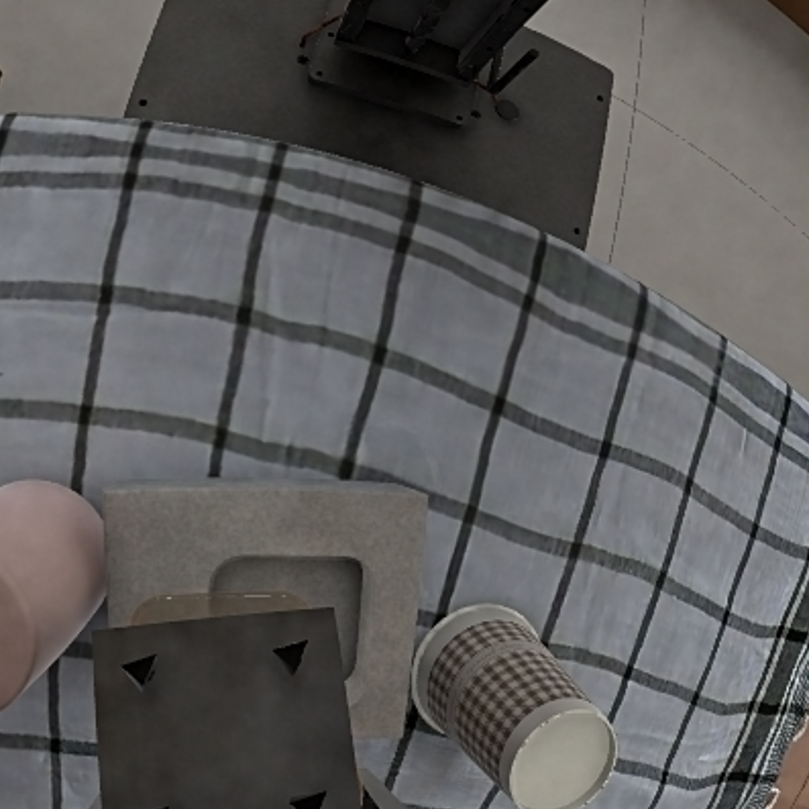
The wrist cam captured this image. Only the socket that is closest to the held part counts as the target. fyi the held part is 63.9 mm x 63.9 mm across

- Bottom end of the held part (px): (223, 676)
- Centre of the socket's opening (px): (291, 636)
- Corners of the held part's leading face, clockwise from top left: (124, 596), (316, 589), (308, 747), (141, 755)
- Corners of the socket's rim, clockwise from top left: (208, 555), (378, 557), (365, 709), (210, 711)
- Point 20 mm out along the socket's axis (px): (298, 653)
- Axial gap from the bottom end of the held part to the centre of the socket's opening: 29.1 mm
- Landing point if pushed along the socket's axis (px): (221, 648)
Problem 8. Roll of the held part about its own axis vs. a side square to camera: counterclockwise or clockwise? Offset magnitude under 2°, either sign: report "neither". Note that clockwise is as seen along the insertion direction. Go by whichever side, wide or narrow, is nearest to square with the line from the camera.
Clockwise
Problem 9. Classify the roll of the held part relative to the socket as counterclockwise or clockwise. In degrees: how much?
Counterclockwise, 1°
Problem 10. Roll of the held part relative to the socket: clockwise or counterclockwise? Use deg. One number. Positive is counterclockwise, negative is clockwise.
1
